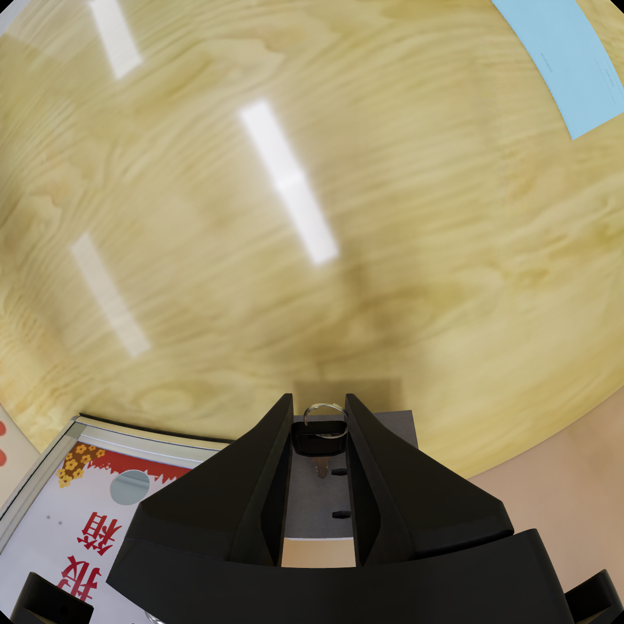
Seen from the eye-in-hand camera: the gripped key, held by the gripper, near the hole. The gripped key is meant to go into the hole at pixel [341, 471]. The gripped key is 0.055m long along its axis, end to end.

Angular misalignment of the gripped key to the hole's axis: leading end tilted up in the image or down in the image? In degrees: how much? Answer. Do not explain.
Down, 12 degrees
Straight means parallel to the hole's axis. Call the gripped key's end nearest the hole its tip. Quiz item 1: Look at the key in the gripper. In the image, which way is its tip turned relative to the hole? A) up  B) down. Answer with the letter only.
B
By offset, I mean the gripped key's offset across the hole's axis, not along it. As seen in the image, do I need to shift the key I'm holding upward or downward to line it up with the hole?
upward
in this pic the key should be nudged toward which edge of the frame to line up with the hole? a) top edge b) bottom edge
a
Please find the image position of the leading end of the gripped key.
(322, 477)
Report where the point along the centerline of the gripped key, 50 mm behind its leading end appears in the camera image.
(318, 415)
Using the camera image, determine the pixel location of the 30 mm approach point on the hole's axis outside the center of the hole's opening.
(343, 453)
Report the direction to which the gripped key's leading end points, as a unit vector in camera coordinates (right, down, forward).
[0.06, 0.84, 0.54]
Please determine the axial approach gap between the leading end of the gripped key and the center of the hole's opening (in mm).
7.1 mm
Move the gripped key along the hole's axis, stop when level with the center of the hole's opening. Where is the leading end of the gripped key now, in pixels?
(322, 481)
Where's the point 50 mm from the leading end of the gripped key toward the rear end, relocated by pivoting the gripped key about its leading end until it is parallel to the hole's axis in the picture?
(319, 441)
